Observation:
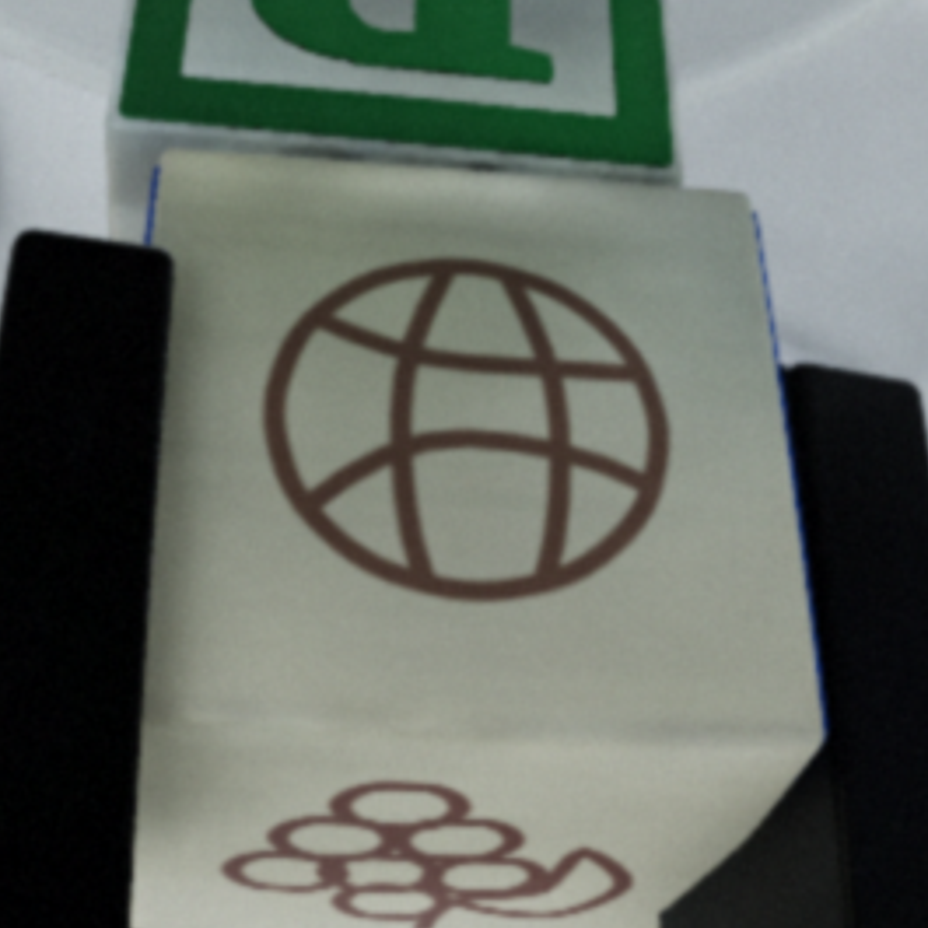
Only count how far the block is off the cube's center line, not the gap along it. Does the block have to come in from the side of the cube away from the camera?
No

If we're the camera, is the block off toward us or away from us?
toward us

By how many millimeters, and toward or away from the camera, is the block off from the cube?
1.8 mm toward the camera.

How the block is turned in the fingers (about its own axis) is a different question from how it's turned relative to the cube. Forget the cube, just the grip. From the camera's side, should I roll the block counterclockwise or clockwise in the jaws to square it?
clockwise

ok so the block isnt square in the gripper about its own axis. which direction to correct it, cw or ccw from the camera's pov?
cw

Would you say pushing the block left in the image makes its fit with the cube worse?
No

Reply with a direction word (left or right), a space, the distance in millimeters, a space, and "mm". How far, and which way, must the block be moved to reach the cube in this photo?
left 3.3 mm

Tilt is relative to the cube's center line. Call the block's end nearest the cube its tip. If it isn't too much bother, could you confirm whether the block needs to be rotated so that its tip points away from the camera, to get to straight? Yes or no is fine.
No
